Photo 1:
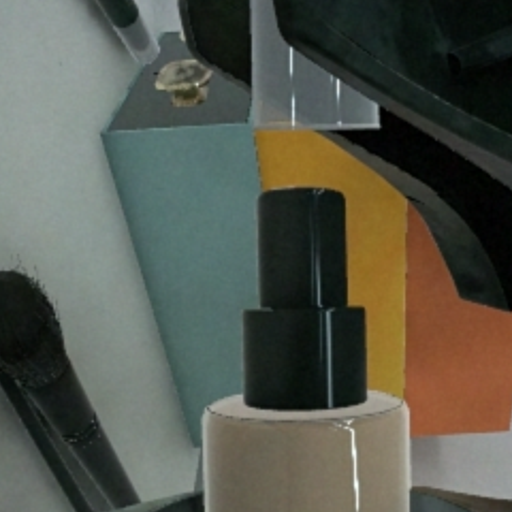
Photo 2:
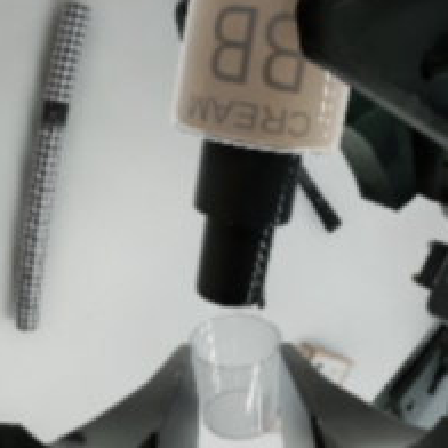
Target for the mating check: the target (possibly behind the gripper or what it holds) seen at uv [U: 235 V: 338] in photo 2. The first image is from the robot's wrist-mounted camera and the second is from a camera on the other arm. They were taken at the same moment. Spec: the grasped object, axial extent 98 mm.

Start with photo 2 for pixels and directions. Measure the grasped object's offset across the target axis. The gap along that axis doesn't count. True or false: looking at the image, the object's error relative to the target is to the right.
False
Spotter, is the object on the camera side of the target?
No
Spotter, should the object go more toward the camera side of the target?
Yes
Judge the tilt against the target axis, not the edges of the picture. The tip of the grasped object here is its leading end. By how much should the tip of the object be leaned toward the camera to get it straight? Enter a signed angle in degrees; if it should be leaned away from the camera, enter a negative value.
-8°
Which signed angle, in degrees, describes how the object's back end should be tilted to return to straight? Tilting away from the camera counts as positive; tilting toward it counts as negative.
-8°
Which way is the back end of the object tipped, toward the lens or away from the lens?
Away from the lens
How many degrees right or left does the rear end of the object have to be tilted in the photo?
11° left.
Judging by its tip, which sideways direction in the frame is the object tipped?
Left
